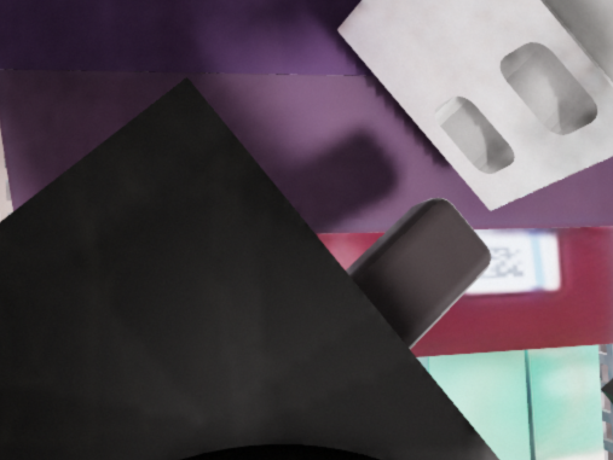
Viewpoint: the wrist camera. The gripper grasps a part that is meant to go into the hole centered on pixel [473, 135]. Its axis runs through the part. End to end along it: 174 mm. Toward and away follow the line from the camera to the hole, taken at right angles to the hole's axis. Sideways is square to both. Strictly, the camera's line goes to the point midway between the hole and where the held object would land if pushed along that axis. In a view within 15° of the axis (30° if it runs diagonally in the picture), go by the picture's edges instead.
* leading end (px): (459, 227)
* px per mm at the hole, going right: 3.6
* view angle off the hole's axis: 51 deg
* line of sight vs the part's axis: 59 deg
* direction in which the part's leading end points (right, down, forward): [0.68, -0.57, 0.46]
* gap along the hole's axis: 23 mm
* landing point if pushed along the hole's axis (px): (507, 176)
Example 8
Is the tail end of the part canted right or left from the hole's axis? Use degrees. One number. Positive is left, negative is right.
2
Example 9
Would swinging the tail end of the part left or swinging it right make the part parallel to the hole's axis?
right
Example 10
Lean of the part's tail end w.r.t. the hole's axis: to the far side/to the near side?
far side
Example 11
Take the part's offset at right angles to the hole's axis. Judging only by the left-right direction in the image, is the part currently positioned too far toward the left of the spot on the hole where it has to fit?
No
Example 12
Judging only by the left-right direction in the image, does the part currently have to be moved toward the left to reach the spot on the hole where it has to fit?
Yes
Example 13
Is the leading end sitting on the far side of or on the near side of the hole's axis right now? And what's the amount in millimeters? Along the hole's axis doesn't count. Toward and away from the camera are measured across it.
3 mm to the far side
